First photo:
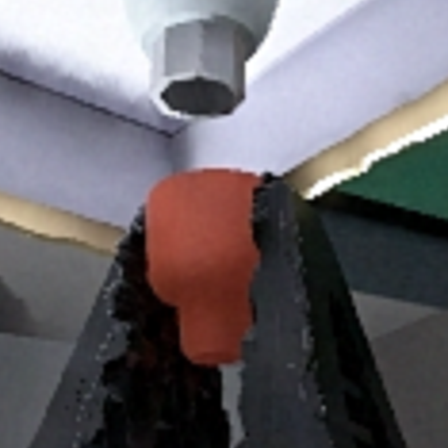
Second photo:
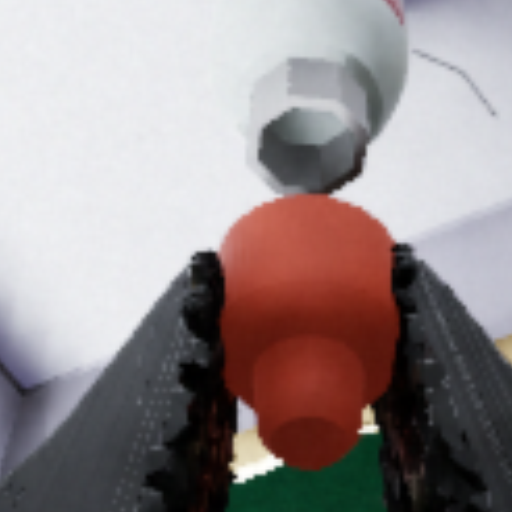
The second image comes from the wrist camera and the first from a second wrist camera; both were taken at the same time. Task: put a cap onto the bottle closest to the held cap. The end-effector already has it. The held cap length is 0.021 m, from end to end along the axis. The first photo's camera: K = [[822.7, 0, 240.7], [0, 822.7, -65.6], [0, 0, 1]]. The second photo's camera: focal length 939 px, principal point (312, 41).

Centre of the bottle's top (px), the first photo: (198, 97)
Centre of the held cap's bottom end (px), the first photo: (213, 197)
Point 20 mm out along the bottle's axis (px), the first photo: (197, 229)
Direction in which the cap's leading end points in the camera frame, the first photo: [-0.04, -0.76, 0.65]
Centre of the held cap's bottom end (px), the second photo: (307, 266)
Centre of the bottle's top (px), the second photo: (306, 150)
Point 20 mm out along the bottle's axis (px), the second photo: (307, 271)
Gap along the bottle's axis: 13.4 mm
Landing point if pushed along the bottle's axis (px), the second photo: (307, 187)
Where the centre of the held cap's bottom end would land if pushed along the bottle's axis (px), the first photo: (213, 113)

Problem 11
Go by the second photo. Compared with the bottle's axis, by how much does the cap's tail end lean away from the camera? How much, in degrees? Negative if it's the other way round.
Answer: 1.1

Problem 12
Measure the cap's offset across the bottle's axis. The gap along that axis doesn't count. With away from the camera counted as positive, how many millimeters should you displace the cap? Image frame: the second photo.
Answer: -5.2 mm
